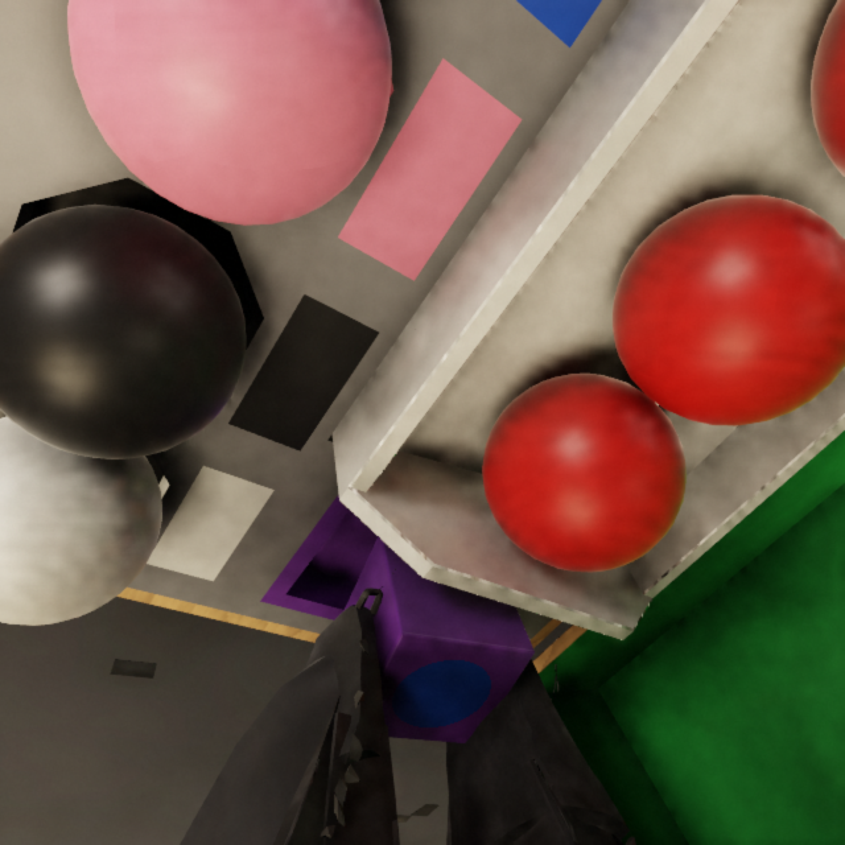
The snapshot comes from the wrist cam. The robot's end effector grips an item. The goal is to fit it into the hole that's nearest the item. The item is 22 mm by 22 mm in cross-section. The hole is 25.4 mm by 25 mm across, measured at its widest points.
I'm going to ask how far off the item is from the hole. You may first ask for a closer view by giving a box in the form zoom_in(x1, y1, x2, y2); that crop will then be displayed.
zoom_in(120, 350, 580, 810)
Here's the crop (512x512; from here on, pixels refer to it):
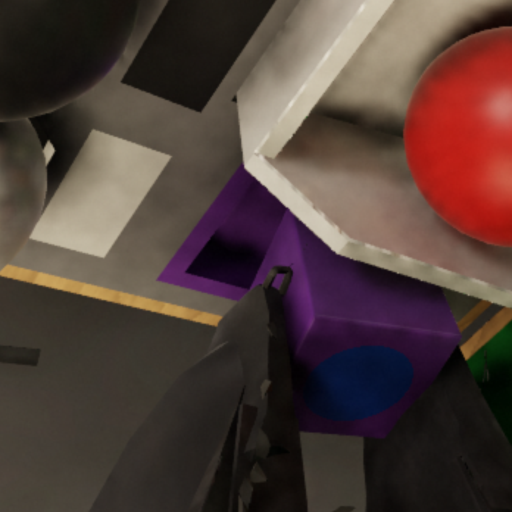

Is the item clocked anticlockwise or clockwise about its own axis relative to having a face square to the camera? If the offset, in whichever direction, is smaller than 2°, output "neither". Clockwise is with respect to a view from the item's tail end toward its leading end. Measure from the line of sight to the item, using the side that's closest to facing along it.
Clockwise

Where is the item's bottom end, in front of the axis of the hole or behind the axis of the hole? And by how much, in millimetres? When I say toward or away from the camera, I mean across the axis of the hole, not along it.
In front, 2 mm

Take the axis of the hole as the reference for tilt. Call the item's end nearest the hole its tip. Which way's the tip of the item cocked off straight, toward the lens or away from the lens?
Away

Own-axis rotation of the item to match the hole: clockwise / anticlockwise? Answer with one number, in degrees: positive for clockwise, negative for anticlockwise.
11
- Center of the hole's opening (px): (285, 245)
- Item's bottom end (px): (329, 265)
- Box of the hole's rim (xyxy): [182, 172, 387, 306]
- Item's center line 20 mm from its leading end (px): (355, 371)
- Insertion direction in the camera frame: [-0.18, -0.58, 0.79]
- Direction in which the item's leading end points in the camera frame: [-0.19, -0.50, 0.85]
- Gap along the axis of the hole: 8 mm
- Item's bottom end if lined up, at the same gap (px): (291, 283)
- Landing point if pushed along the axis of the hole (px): (320, 227)
